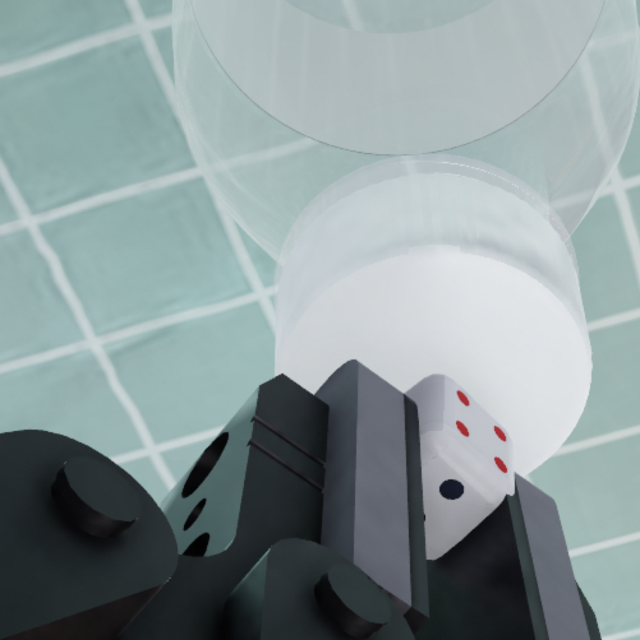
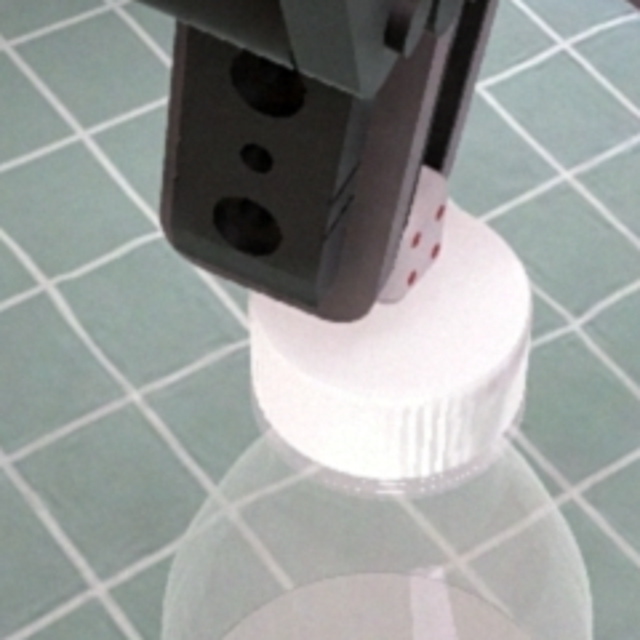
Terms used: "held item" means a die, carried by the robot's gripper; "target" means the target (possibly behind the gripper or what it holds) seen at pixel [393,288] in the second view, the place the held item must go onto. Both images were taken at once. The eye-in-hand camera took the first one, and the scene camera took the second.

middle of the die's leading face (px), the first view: (435, 431)
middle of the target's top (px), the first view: (434, 387)
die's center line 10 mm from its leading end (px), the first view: (432, 494)
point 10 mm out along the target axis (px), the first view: (440, 452)
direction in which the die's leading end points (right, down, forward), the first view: [0.03, -0.53, 0.85]
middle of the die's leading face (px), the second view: (372, 266)
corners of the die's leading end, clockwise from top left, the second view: (352, 216), (445, 257), (393, 318), (297, 274)
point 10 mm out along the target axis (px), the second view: (395, 221)
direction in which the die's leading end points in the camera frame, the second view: [-0.18, 0.65, 0.74]
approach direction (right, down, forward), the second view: [-0.14, 0.57, 0.81]
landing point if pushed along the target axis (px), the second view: (371, 291)
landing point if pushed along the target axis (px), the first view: (433, 406)

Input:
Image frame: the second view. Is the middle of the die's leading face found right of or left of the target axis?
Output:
left

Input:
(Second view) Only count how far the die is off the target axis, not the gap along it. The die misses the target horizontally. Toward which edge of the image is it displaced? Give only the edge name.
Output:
left

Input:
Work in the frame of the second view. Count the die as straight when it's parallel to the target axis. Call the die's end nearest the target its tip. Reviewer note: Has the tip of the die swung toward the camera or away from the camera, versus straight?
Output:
The tip has swung 5° toward the camera.

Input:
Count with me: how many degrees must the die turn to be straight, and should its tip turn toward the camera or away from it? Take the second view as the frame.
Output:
5 degrees, away from the camera.

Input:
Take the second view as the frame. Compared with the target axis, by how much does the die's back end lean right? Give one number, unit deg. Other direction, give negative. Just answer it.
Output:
3

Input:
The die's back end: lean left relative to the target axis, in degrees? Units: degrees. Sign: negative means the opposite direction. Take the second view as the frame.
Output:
-3

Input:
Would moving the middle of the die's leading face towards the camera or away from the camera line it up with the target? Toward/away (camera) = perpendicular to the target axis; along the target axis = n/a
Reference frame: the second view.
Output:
away

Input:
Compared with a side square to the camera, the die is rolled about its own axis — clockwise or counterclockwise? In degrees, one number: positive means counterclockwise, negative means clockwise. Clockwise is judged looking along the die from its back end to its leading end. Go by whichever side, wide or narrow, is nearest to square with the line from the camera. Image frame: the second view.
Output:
-26
